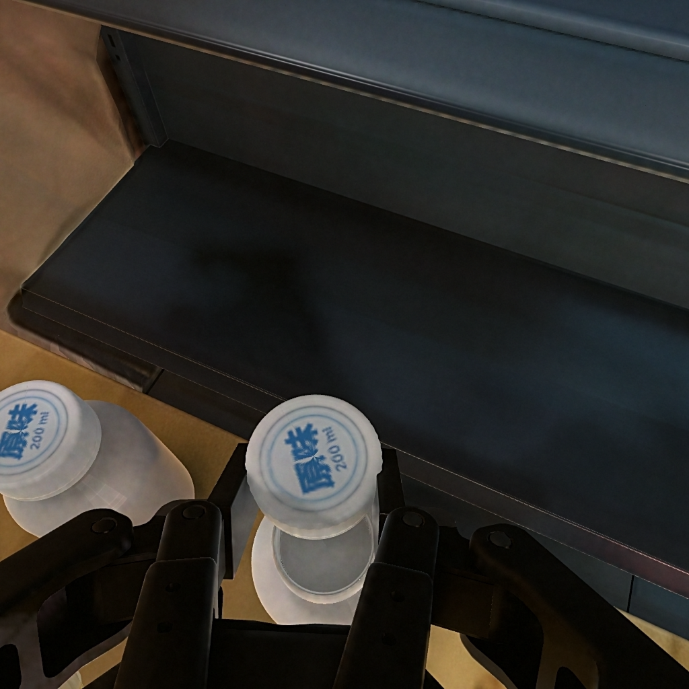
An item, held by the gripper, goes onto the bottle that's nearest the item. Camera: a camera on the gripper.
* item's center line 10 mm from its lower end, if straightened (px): (315, 462)
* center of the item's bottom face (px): (316, 472)

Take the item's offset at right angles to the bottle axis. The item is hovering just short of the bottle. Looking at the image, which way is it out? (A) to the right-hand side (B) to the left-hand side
B
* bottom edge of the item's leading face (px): (314, 539)
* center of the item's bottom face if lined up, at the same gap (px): (323, 533)
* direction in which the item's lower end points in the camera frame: [0.01, 0.49, 0.87]

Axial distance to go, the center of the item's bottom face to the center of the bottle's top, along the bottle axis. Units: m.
Can't tell exactly when looking along the axis: probably 0.0060 to 0.0240 m. A look from the side would settle it.
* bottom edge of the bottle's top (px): (323, 598)

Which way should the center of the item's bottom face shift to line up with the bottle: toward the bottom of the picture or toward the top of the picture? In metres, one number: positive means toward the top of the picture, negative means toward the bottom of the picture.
-0.0182

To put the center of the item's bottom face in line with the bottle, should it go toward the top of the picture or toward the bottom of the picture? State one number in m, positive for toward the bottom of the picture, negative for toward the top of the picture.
0.0182
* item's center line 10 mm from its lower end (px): (314, 463)
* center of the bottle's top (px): (324, 538)

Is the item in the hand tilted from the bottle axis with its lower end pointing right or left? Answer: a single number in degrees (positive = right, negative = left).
0
